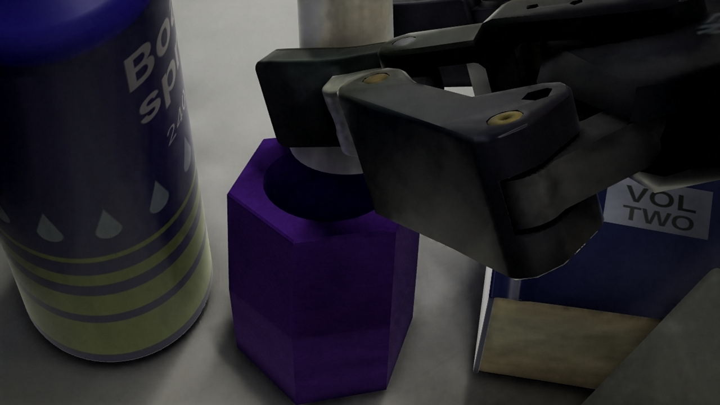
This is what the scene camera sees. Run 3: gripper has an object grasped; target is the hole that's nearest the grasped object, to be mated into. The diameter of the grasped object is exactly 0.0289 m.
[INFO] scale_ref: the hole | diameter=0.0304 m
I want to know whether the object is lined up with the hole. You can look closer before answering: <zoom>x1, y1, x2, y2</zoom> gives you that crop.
<zoom>190, 0, 540, 350</zoom>
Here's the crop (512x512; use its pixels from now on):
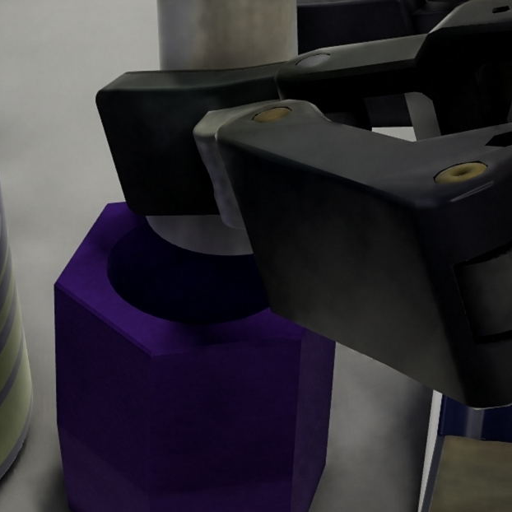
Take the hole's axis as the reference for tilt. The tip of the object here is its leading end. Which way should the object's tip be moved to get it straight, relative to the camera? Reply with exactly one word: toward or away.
away
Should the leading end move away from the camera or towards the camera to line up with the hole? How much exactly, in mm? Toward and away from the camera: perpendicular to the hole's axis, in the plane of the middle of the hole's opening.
Towards, 7.8 mm
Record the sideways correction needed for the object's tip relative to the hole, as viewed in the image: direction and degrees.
Left, 4°
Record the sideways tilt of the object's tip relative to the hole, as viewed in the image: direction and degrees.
Right, 4°
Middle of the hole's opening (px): (200, 266)
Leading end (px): (233, 208)
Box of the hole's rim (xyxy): [106, 213, 293, 323]
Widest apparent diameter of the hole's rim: 186 px
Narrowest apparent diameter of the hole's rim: 110 px
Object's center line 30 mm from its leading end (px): (227, 45)
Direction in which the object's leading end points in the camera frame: [0.03, 0.82, 0.57]
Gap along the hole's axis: 6.3 mm
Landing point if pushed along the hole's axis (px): (232, 240)
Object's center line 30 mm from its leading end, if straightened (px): (239, 49)
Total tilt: 4 deg
